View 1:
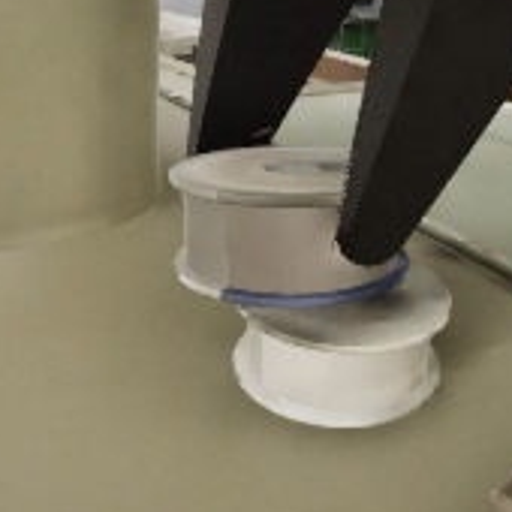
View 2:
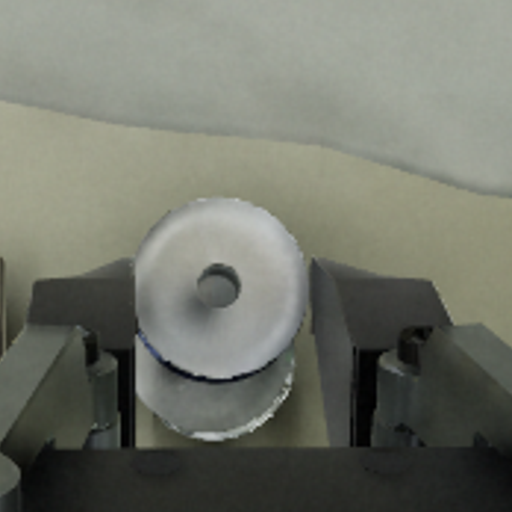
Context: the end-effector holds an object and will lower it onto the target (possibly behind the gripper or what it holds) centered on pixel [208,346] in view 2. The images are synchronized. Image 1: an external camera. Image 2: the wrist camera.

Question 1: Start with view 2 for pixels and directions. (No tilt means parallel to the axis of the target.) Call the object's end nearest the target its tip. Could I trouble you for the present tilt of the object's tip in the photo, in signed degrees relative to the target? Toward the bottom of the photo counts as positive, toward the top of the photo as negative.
-1.9°
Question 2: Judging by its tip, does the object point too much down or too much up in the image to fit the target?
up
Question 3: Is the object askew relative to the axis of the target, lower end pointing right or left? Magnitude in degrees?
left, 6.1 deg
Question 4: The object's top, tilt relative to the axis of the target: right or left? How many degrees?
right, 6.1 deg
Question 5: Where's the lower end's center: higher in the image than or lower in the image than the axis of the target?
higher
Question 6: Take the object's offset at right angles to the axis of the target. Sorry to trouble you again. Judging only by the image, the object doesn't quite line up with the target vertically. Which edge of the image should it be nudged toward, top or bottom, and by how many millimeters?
Bottom, 7 mm
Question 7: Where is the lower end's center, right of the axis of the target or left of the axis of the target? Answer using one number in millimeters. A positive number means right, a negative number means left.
+1
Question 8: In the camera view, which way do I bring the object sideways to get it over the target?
To the left
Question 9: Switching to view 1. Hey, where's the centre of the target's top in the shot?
[343, 287]
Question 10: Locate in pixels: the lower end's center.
[291, 263]
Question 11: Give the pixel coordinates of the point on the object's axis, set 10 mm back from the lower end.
[291, 173]
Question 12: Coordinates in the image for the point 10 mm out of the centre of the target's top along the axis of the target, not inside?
[349, 207]
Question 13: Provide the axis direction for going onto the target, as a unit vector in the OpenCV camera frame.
[-0.08, 0.91, 0.40]
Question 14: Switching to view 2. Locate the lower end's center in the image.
[215, 296]
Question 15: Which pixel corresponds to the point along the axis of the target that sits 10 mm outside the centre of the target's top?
[204, 336]
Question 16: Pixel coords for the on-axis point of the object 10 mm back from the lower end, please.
[219, 287]
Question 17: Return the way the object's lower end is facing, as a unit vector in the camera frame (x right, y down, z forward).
[-0.02, 0.22, 0.98]
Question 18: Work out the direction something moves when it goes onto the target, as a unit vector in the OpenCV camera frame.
[0.08, 0.25, 0.96]
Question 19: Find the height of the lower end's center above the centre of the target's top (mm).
4 mm
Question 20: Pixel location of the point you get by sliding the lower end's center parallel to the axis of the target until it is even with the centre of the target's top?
[217, 301]
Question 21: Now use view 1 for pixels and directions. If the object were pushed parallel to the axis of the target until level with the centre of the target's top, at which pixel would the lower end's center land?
[290, 298]
